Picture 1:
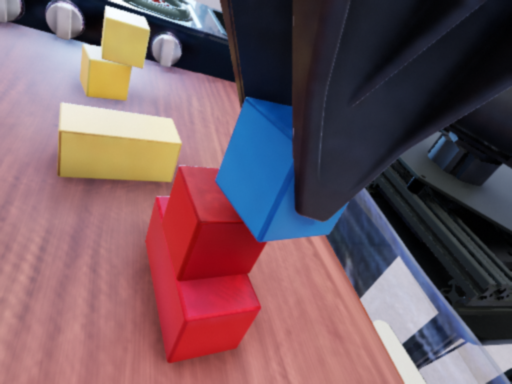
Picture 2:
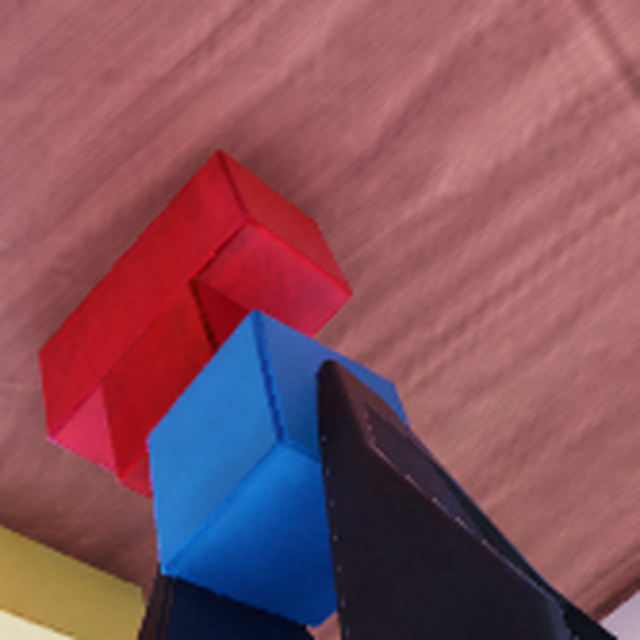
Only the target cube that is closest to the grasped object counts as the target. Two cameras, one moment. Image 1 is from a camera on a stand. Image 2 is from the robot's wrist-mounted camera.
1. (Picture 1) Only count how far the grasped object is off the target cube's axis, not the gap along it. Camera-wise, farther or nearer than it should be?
Nearer
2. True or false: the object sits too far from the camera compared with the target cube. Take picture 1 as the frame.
False
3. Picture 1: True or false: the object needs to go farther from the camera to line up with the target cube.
True
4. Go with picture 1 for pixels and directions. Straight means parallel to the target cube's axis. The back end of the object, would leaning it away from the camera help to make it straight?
No
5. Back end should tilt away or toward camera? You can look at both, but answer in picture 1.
toward
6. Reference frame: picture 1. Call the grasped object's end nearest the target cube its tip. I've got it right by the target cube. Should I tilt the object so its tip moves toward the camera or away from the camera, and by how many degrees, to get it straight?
Tip away from the camera, 5.2°
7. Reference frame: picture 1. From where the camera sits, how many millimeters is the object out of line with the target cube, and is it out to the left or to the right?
14.9 mm, to the right
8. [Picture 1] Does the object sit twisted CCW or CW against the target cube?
It sits twisted 6.2° CCW.
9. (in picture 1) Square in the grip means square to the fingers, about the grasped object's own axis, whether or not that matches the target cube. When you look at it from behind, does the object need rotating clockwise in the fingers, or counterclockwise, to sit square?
clockwise
